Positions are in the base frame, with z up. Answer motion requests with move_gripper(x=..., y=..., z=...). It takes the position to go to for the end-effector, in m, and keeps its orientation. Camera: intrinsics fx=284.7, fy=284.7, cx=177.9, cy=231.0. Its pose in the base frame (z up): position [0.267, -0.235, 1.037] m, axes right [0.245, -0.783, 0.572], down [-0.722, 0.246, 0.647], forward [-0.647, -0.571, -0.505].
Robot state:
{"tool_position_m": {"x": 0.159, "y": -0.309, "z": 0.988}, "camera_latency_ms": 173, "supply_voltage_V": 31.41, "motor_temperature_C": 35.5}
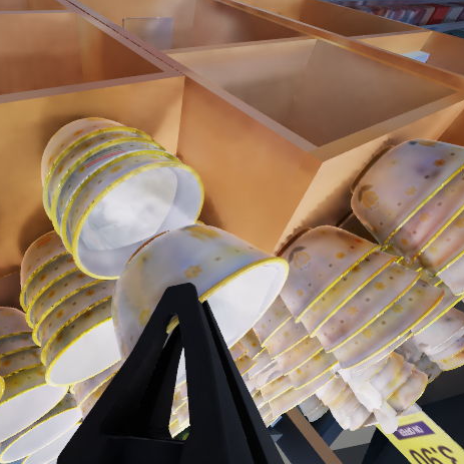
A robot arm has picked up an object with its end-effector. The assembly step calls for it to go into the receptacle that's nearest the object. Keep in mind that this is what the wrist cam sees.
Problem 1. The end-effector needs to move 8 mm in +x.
move_gripper(x=0.167, y=-0.309, z=0.988)
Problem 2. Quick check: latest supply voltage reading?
31.41 V
